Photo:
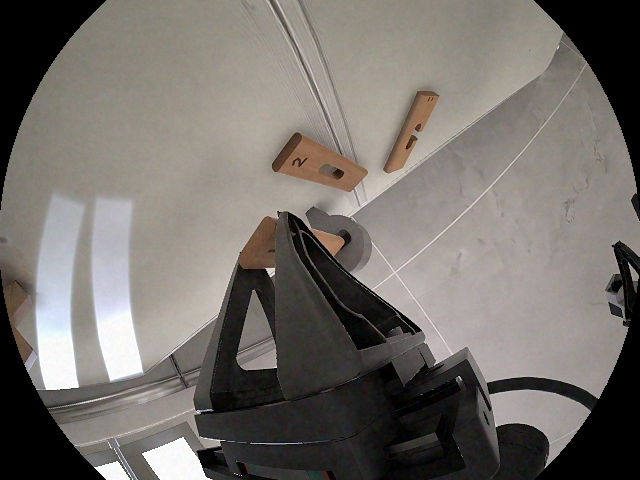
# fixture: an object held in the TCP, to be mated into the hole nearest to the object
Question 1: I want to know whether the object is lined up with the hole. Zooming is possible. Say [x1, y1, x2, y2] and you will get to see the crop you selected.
[250, 200, 370, 320]
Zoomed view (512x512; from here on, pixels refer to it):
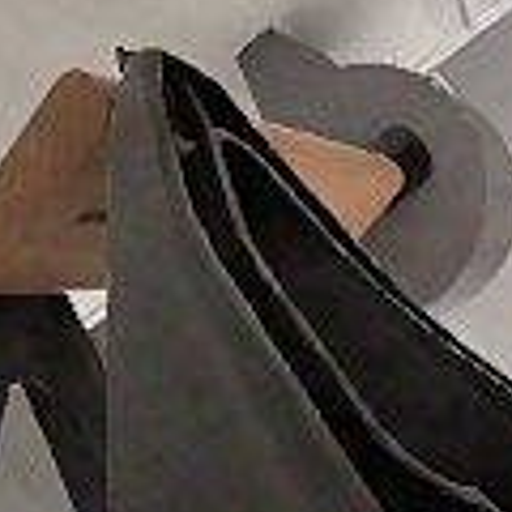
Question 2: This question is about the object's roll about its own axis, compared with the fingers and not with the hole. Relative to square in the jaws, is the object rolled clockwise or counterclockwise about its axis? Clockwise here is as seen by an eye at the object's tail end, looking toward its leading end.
counterclockwise
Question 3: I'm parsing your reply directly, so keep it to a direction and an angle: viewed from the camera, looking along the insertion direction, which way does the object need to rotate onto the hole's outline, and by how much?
clockwise 11°
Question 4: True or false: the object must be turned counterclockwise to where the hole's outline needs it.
False
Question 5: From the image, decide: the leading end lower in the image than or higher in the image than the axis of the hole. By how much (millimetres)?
5.2 mm lower
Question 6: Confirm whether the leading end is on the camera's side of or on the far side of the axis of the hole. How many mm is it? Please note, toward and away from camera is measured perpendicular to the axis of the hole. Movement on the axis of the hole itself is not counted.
2.1 mm to the camera's side
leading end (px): (348, 218)
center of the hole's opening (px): (359, 193)
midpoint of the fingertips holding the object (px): (77, 172)
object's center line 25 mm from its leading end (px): (292, 212)
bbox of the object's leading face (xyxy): [296, 155, 402, 279]
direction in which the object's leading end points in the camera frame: [0.42, 0.08, 0.90]
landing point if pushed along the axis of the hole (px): (364, 220)
